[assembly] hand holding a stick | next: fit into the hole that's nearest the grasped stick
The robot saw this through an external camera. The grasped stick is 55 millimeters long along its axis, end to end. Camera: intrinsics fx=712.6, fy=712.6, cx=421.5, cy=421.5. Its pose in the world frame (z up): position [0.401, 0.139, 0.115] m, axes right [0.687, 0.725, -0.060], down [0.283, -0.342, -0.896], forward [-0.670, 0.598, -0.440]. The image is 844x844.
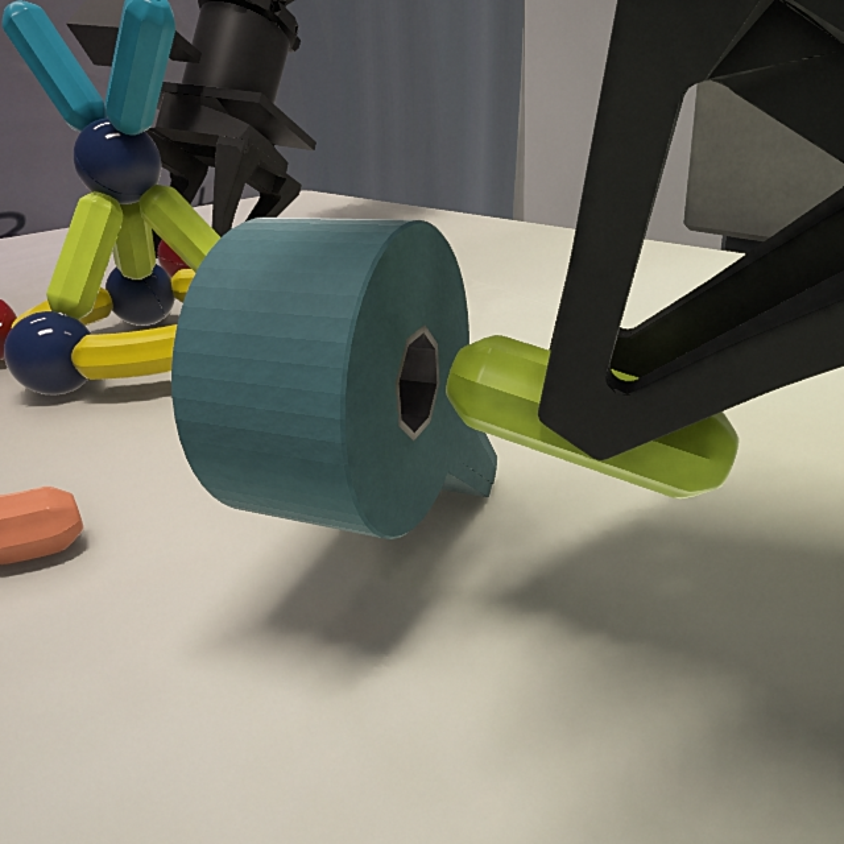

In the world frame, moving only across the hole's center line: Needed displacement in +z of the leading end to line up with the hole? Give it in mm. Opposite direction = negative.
-4
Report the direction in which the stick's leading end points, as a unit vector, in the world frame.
[-0.87, -0.42, 0.25]
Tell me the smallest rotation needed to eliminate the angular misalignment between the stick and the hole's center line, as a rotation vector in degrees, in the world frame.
[6, -13, -2]
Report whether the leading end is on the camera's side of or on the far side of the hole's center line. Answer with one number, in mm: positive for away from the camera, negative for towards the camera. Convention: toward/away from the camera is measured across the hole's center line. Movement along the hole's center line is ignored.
-2
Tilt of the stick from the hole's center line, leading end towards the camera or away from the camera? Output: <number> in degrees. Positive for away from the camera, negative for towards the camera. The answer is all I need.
-8
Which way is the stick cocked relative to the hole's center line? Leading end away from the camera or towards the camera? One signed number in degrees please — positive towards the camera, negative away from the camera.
+8
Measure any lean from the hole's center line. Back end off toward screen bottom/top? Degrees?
Toward screen bottom, 12°
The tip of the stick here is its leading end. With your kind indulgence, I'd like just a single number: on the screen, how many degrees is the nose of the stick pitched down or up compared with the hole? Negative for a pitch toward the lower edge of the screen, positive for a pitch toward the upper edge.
+12°
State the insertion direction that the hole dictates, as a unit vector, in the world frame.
[-0.91, -0.41, 0.00]
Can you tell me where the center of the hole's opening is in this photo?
[419, 383]
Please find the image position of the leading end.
[455, 371]
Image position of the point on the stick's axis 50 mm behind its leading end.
[704, 453]
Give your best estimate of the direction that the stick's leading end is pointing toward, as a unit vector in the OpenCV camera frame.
[-0.92, -0.32, 0.22]
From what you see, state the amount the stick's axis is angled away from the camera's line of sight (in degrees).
78°
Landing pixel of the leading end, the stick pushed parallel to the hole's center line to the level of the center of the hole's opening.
[417, 368]
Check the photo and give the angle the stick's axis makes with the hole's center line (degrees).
14°
